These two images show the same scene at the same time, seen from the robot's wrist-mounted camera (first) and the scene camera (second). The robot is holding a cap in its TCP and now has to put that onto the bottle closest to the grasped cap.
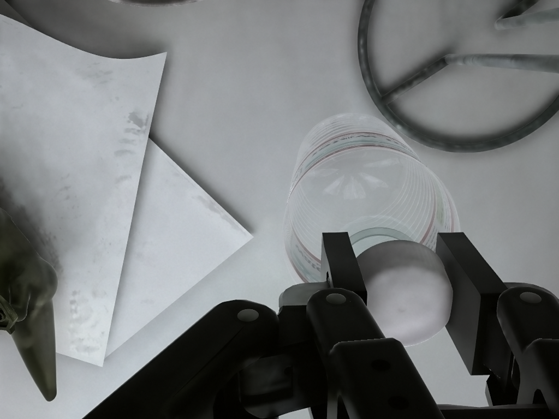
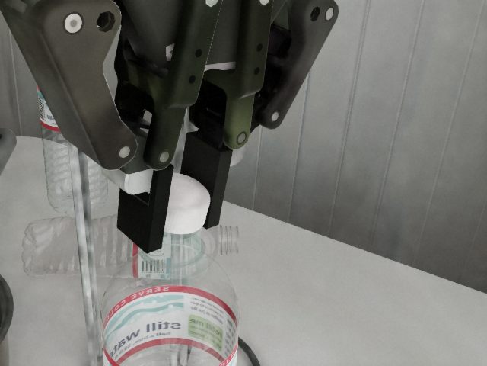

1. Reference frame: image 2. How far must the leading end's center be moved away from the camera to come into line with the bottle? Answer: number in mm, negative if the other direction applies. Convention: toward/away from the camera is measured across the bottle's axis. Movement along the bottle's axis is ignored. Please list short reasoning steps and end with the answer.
Image 2: leading end at (173, 212), bottle at (172, 246)
Image 1: leading end at (394, 283), bottle at (378, 274)
Let g be the gap along the axis, d the offset away from image 2's camera, and s the offset to the right in image 2
s ≈ 0.1 mm
In image 2 it looks 14.3 mm out along the axis: 0.83 g + 0.56 d = 14.3
In image 1 it looks 3.5 mm across the axis (right is positive): 0.84 d + 0.55 s = 3.5
Solving: g = 14.5 mm, d = 4.1 mm
Answer: -4.1

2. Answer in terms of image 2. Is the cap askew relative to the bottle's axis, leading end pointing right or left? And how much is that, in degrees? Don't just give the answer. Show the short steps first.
Leading end at (173, 212)
10 mm back along its center line: (178, 193)
If it were straight, that would be at (173, 191)
The difference has a component of 4.9 px right
At about 2.46 px/mm, that's 4.9 / 2.46 = 2.0 mm
Its rear end leans asin(2.0 / 10) = 12° that way, so its leading end points left
Answer: 12° left

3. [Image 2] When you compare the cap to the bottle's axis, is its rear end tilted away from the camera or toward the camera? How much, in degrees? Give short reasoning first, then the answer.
Leading end at (173, 212)
10 mm back along its center line: (178, 193)
If it were straight, that would be at (173, 191)
The difference has a component of 1.5 px toward the camera
At about 1.19 px/mm, that's 1.5 / 1.19 = 1.3 mm
Its rear end leans asin(1.3 / 10) = 7° that way, so its leading end points away from the camera
Answer: 7° toward
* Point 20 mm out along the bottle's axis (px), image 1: (386, 301)
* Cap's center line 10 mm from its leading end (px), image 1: (401, 306)
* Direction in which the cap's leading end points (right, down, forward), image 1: [-0.01, -0.47, 0.88]
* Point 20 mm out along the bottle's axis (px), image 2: (173, 205)
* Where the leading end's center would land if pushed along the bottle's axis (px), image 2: (172, 241)
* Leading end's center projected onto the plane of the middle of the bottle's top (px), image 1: (388, 264)
